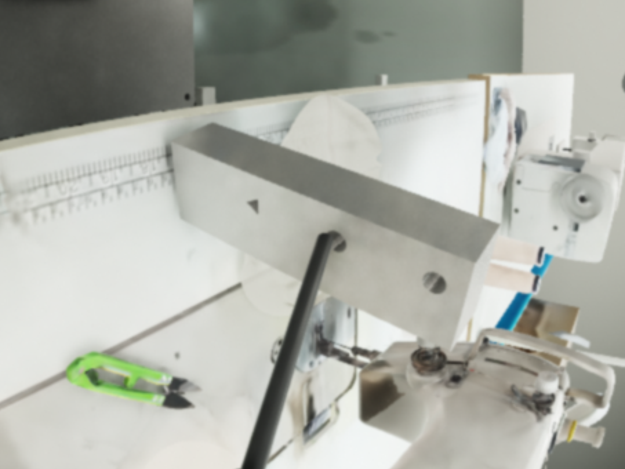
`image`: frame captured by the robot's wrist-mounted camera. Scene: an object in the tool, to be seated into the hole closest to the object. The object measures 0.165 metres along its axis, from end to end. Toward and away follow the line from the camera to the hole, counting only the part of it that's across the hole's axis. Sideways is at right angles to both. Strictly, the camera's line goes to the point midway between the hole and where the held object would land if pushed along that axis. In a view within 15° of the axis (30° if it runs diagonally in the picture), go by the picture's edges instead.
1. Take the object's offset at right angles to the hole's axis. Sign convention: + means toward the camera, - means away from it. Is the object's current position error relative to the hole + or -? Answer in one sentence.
The error is -.

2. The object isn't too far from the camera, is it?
Yes, it is.

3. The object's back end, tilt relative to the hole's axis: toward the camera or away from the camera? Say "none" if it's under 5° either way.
toward

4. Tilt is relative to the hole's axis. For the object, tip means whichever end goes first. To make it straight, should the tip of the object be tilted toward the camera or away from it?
The tip should be tilted 9.9° toward the camera.

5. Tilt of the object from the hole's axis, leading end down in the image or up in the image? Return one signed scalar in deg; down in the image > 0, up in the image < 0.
-21.4

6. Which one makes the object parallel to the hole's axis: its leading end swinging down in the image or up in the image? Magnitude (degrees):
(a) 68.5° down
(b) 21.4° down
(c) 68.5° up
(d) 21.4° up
b

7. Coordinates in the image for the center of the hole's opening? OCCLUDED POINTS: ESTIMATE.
(336, 241)

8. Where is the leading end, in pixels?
(325, 239)

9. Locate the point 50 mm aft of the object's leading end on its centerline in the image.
(298, 324)

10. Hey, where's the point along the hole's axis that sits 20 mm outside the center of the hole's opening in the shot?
(309, 264)

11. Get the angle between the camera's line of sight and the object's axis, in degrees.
41.9°

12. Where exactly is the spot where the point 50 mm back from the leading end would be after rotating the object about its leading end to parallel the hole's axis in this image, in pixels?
(250, 300)

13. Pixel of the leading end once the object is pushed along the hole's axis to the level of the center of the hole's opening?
(328, 236)
